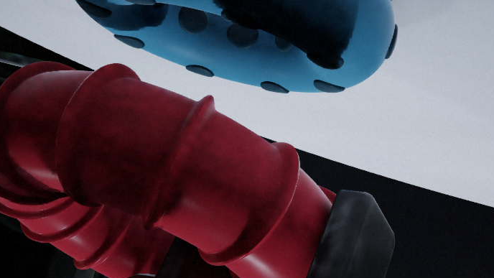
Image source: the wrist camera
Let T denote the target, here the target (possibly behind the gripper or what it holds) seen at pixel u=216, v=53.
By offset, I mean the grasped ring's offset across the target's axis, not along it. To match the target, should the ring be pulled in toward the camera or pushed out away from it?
Pushed out
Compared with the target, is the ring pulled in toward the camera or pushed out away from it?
Pulled in
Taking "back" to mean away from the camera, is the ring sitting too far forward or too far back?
too far forward
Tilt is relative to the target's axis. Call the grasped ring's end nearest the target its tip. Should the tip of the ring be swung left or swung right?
It should be swung left.
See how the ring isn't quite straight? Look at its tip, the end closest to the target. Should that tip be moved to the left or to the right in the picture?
Left
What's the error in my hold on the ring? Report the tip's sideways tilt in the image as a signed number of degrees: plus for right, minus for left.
10°
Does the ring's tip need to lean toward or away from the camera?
It needs to lean toward the camera.
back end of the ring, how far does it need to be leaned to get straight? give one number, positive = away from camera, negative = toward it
+20°
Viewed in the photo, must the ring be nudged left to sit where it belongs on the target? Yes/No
Yes
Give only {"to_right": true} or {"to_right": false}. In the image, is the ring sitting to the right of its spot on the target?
{"to_right": true}
